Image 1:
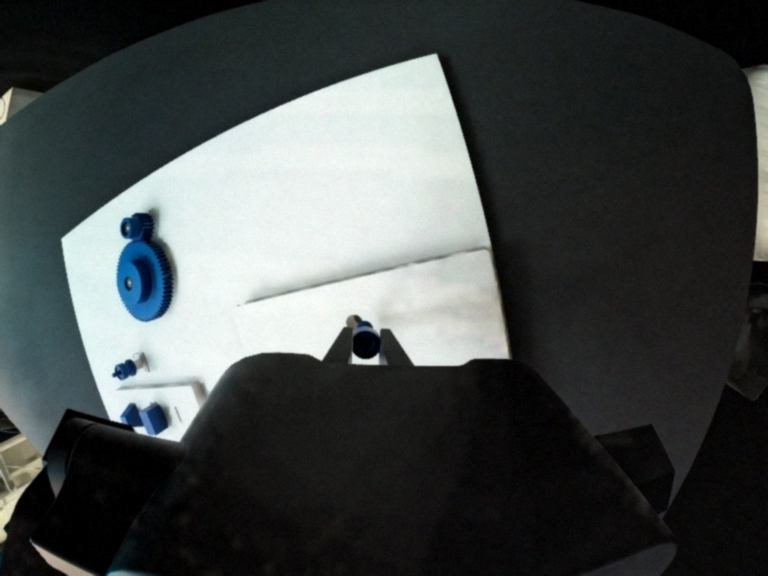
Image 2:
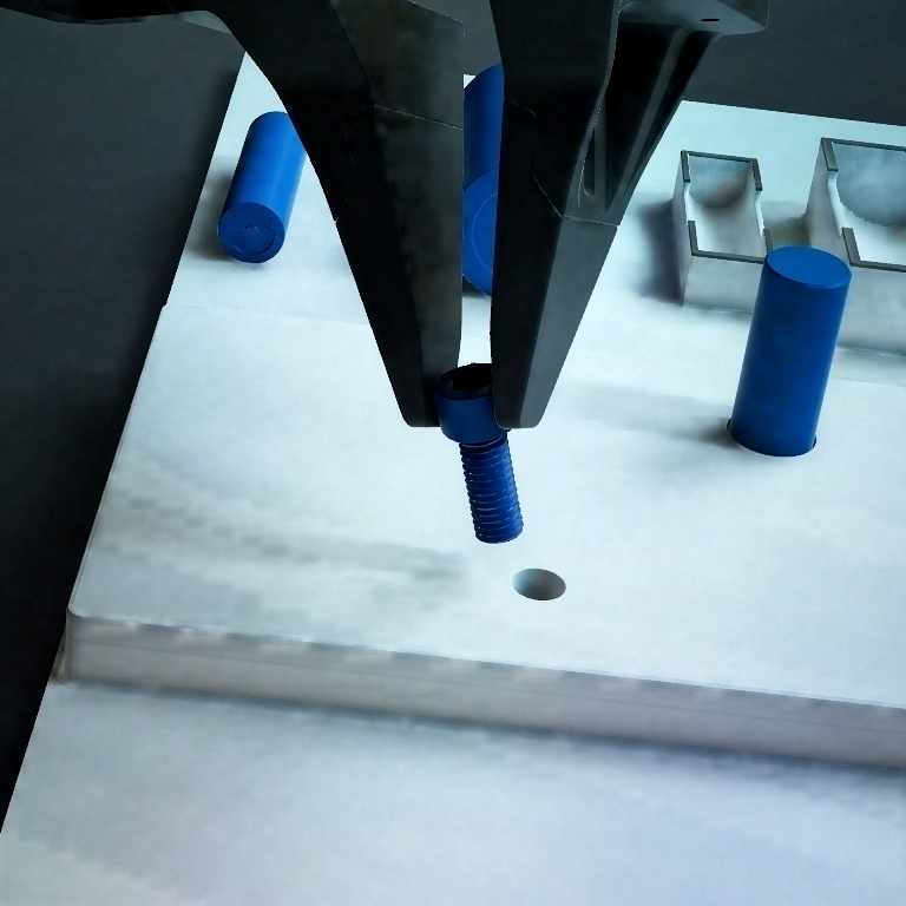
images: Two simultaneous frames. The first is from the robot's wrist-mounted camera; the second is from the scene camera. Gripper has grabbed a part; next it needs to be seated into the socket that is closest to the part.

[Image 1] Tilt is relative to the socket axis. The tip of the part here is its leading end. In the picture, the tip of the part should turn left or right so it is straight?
right
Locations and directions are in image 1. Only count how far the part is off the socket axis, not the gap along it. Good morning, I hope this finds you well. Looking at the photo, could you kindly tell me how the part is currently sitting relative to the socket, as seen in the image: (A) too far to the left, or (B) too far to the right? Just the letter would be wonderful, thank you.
B
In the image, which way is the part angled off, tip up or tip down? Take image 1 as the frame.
Tip down
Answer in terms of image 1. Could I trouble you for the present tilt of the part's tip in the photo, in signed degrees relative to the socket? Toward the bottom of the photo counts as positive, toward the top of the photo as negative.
+2°
